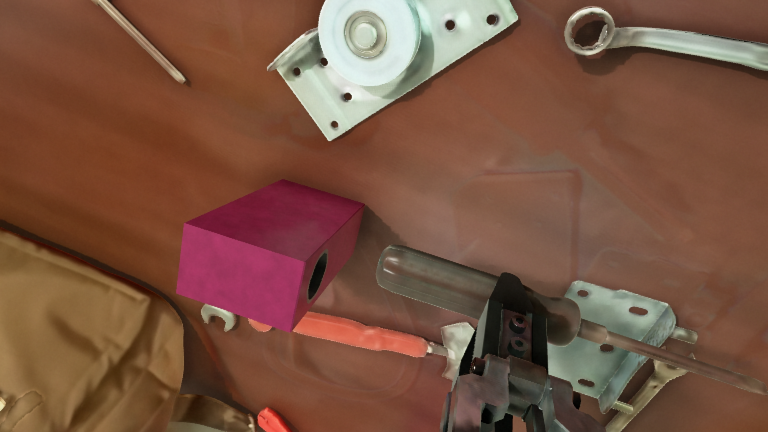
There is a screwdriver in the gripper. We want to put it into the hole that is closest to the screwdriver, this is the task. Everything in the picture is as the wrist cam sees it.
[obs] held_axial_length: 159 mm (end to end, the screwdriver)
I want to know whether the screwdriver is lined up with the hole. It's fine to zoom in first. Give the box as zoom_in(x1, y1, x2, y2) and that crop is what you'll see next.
zoom_in(260, 100, 500, 340)
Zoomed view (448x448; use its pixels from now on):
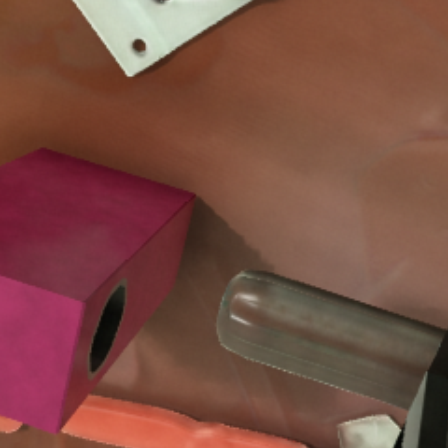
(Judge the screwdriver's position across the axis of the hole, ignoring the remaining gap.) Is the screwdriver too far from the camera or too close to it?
Too close to the camera, by 5.6 mm.
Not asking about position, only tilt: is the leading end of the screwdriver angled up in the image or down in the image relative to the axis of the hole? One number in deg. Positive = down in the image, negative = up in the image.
-1
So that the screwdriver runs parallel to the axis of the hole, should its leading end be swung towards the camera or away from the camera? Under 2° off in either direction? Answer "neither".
neither
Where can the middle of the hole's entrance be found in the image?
[108, 328]
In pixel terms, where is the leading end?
[223, 303]
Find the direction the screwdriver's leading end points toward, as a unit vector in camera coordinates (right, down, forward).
[-0.95, -0.29, 0.14]
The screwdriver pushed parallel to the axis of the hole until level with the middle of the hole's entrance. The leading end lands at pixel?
[121, 271]
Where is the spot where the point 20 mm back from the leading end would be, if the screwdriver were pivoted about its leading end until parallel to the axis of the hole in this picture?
[305, 329]
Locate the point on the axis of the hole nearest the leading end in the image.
[207, 360]
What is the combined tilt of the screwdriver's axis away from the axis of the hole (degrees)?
1
